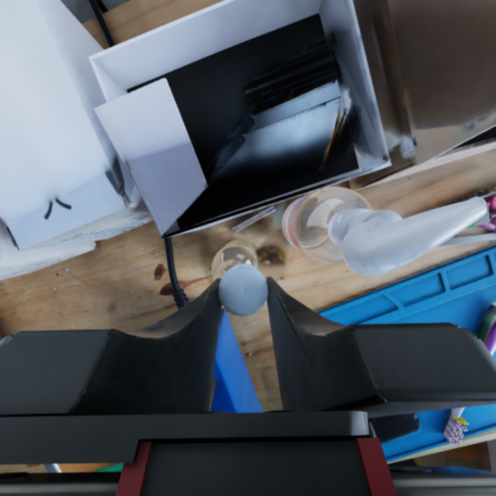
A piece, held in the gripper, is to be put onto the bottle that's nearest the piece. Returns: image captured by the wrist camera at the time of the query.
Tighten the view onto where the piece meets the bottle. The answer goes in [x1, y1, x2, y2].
[180, 220, 300, 340]
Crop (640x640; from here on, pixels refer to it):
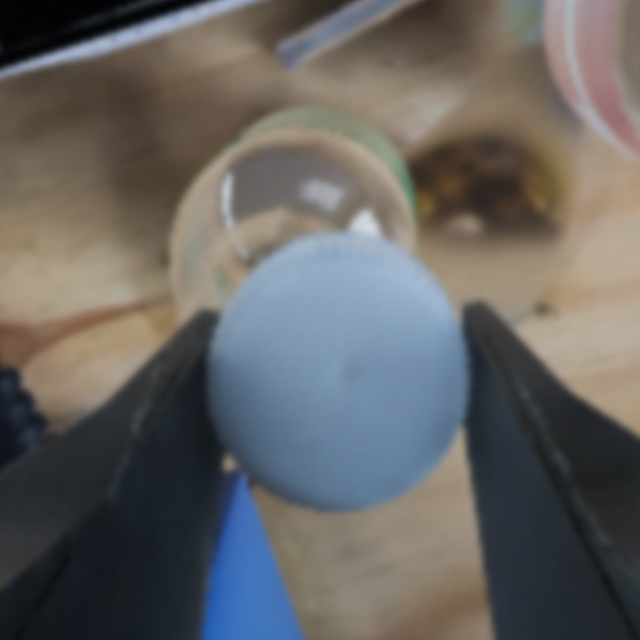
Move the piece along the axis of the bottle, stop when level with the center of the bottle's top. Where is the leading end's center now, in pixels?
x=342, y=332
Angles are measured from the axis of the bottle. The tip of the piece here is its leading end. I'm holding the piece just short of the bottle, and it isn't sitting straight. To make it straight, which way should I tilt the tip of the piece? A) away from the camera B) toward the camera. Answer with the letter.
B
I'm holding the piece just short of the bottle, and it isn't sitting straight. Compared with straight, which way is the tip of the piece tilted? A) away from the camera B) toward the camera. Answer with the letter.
A
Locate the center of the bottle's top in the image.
x=266, y=325
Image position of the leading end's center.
x=340, y=346
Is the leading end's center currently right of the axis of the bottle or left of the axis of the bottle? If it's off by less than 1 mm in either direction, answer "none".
Right
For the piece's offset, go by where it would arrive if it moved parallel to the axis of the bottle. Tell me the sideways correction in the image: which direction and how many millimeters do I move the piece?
Left, 10.7 mm
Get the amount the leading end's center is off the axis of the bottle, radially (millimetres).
10.9 mm
